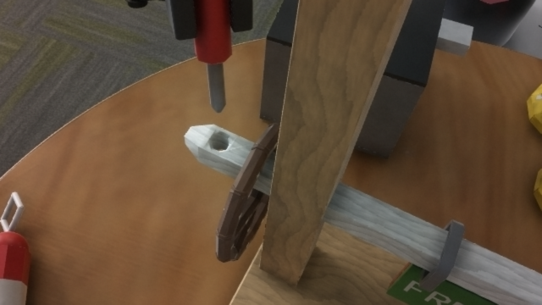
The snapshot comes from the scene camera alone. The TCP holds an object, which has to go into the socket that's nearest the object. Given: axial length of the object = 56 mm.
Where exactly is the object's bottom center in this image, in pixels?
[218, 111]
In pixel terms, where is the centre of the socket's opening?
[220, 142]
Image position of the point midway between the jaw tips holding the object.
[212, 9]
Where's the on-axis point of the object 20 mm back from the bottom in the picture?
[215, 70]
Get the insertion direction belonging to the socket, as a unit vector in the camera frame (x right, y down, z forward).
[-0.07, 0.52, 0.85]
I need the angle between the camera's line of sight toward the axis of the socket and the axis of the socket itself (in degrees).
32
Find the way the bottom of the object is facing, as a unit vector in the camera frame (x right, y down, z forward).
[0.00, 0.74, 0.68]
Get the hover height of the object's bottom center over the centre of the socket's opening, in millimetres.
5.7
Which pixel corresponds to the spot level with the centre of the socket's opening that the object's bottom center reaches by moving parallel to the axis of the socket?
[219, 119]
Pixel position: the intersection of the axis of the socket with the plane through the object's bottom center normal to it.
[220, 134]
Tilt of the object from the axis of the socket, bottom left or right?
Right
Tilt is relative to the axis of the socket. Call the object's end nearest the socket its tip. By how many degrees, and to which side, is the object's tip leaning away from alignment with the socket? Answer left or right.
3 degrees, right
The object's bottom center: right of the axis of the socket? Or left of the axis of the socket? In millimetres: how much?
0.3 mm left
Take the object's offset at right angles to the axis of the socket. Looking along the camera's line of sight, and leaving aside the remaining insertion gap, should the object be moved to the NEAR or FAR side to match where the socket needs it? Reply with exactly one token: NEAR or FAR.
NEAR
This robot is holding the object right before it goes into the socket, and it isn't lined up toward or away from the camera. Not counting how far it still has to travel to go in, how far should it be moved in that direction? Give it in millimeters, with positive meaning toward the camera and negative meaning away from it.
+11.4 mm
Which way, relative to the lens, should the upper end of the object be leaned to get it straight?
Toward the lens
